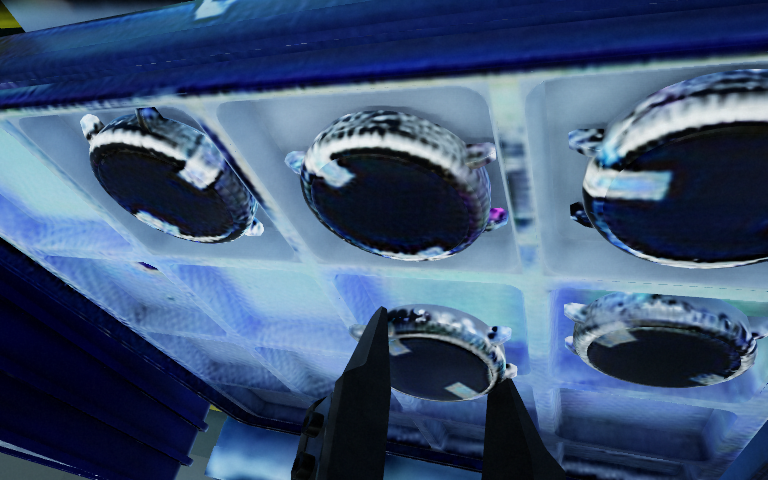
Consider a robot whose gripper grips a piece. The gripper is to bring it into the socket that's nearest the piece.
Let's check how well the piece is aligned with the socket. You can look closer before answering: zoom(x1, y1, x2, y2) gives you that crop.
zoom(250, 70, 660, 480)
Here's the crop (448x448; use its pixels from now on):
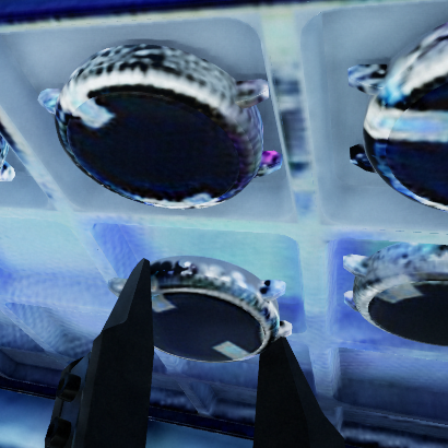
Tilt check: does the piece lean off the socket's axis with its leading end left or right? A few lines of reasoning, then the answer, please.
Leading end at [201, 293]
10 mm back along its center line: [197, 323]
If it were straight, that would be at [195, 325]
The difference has a component of 2.2 px right
At about 3.54 px/mm, that's 2.2 / 3.54 = 0.6 mm
Its rear end leans asin(0.6 / 10) = 3° that way, so its leading end points left
Final answer: Left
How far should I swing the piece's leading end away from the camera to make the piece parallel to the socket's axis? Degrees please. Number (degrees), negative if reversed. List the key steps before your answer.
Leading end at [201, 293]
10 mm back along its center line: [197, 323]
If it were straight, that would be at [195, 325]
The difference has a component of 1.8 px closer to the camera
At about 1.28 px/mm, that's 1.8 / 1.28 = 1.4 mm
Its rear end leans asin(1.4 / 10) = 8° that way, so its leading end points farther from the camera
Final answer: -8
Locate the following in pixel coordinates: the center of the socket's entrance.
[204, 283]
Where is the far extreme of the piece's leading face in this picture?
[195, 327]
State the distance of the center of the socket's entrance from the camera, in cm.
17.0 cm
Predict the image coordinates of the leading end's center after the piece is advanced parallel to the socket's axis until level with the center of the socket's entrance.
[204, 282]
